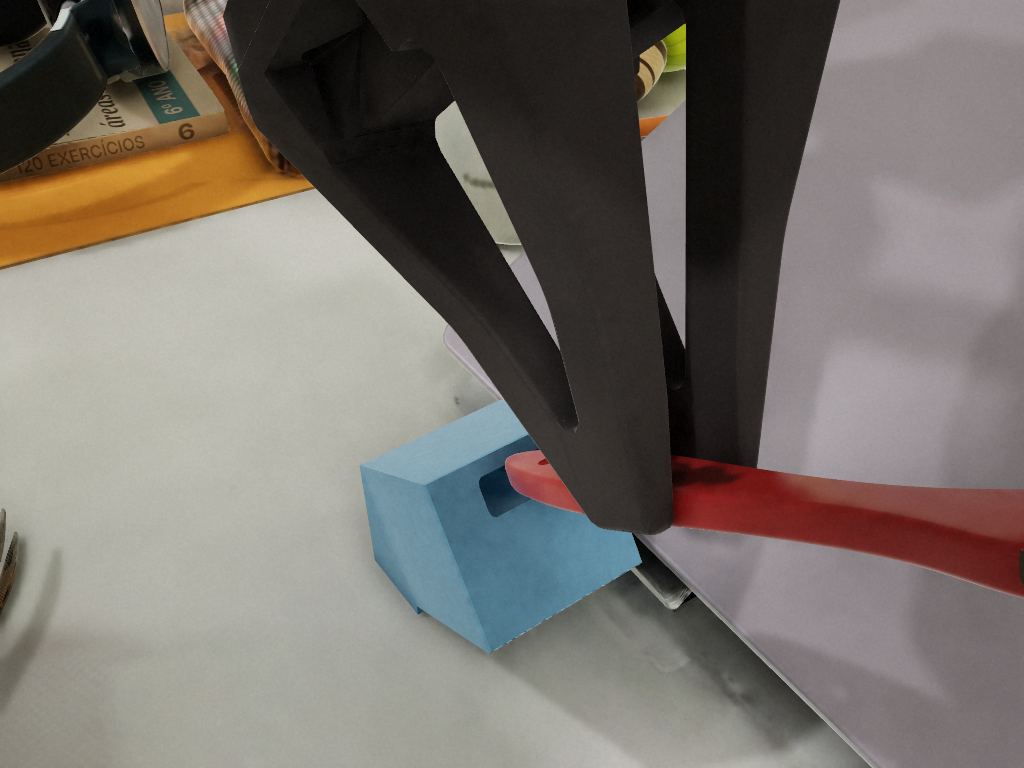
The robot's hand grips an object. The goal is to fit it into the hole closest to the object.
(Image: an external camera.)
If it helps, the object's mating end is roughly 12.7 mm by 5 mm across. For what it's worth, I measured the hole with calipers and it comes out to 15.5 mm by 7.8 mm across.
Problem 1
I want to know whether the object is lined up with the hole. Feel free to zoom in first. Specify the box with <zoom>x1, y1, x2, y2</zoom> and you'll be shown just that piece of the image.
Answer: <zoom>420, 360, 630, 570</zoom>
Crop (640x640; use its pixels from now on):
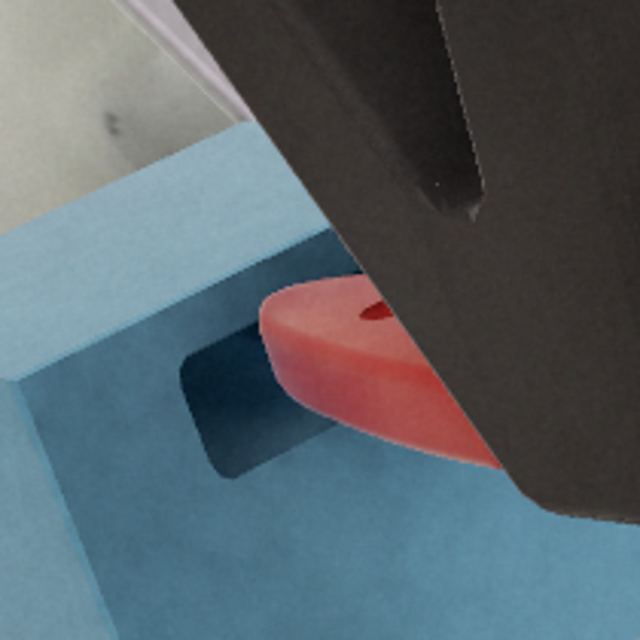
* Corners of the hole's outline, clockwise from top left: (171, 363), (394, 251), (437, 371), (219, 487)
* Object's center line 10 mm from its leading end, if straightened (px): (369, 348)
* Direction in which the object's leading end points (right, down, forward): [-0.45, 0.02, 0.89]
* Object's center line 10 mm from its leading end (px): (371, 342)
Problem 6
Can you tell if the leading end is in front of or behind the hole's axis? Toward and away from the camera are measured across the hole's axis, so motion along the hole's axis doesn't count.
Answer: In front
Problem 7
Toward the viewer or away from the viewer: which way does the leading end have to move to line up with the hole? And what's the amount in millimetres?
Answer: Away, 3.0 mm
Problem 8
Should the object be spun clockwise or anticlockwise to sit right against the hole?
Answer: anticlockwise
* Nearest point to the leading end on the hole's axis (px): (326, 372)
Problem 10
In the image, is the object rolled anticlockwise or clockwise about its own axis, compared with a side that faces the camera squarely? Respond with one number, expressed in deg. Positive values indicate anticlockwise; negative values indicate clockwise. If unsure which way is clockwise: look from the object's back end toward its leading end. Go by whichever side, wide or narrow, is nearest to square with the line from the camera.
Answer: 30
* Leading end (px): (286, 331)
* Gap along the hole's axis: 2.3 mm
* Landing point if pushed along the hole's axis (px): (268, 327)
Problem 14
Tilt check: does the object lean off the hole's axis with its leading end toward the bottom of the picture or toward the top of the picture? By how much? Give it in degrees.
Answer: Down, 2°
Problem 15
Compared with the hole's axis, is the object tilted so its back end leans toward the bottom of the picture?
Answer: No
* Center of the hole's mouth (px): (308, 367)
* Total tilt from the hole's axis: 2°
